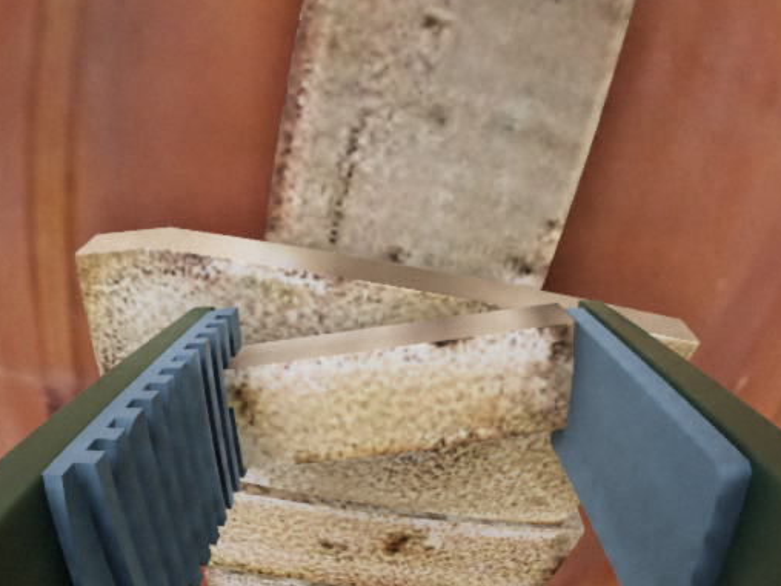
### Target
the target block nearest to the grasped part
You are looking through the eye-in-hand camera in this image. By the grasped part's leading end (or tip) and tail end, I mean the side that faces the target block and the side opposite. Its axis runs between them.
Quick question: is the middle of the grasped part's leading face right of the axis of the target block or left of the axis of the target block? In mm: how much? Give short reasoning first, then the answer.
Leading end at [398, 375], target block at [375, 408]
Gap along the axis ≈ 5.5 mm
Pushed straight on, it lands at [397, 354]
Its miss has a component of 22.5 px right
Scale that way ≈ 6.1 px/mm
Offset = 22.5 / 6.1 = 3.7 mm
So: Right, 3.7 mm
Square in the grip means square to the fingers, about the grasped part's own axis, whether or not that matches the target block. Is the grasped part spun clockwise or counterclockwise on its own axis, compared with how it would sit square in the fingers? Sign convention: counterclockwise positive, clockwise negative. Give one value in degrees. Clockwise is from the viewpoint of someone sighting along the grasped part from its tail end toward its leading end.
7
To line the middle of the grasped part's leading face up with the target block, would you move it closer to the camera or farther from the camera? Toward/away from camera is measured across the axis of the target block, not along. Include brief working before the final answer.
Leading end at [398, 375], target block at [375, 408]
Gap along the axis ≈ 5.5 mm
Pushed straight on, it lands at [397, 354]
Its miss has a component of 54.0 px closer to the camera
Scale that way ≈ 4.91 px/mm
Offset = 54.0 / 4.91 = 11.0 mm
So: Farther
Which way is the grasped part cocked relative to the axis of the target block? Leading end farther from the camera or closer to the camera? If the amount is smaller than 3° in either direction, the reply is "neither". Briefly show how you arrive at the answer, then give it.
Leading end at [398, 375]
10 mm back along its center line: [399, 407]
If it were straight, that would be at [400, 417]
The difference has a component of 9.9 px closer to the camera
At about 5.71 px/mm, that's 9.9 / 5.71 = 1.7 mm
Its tail end leans asin(1.7 / 10) = 10° that way, so its leading end points farther from the camera
So: Farther
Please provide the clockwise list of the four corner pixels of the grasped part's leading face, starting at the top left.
[228, 346], [557, 301], [560, 399], [254, 439]
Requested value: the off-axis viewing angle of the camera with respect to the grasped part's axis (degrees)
26°
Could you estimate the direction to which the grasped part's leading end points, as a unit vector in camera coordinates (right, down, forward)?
[-0.03, -0.35, 0.93]
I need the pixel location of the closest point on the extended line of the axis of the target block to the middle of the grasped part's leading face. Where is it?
[375, 430]
